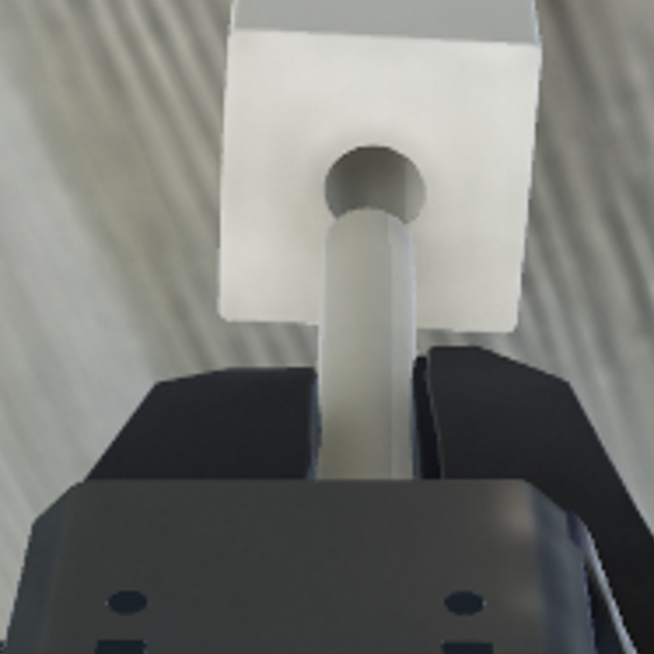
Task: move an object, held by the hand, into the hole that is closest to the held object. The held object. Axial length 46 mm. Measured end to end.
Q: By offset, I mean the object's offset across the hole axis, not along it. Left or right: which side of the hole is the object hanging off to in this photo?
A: left

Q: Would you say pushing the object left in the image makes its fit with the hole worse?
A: Yes

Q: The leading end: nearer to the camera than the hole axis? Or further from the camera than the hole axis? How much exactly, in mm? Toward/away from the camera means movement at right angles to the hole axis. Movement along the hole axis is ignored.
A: Further, 5 mm

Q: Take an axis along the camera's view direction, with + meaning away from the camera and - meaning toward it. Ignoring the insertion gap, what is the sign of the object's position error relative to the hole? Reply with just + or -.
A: +
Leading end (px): (367,246)
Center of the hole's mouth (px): (374,191)
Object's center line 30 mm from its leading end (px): (367,415)
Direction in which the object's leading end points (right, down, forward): [0.05, -0.49, 0.87]
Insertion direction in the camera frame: [0.04, -0.48, 0.88]
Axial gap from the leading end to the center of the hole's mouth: 2 mm
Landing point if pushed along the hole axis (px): (367,236)
